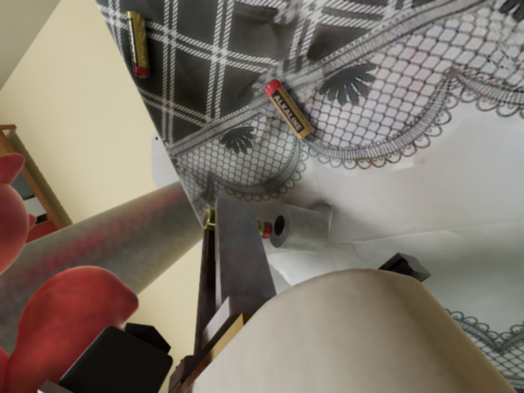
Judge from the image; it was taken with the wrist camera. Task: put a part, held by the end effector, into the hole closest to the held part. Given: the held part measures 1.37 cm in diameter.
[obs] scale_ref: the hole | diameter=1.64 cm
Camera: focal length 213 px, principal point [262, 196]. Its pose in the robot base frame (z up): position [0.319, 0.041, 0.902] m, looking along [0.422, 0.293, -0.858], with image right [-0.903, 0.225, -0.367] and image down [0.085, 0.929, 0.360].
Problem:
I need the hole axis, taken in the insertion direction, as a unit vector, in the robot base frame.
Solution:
[-0.64, 0.52, -0.57]

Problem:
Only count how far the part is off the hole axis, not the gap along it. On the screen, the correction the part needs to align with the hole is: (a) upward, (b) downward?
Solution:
(a) upward

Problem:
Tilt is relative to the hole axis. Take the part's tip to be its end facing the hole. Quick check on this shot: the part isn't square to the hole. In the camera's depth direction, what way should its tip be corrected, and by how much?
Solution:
Toward the camera, 5°
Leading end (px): [269, 230]
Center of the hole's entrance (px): [279, 225]
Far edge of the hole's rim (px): [274, 224]
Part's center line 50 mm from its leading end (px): [206, 218]
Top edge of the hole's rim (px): [280, 215]
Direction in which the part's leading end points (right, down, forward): [0.86, 0.24, 0.46]
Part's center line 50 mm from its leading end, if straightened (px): [204, 219]
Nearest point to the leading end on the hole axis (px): [271, 223]
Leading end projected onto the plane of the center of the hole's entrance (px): [277, 232]
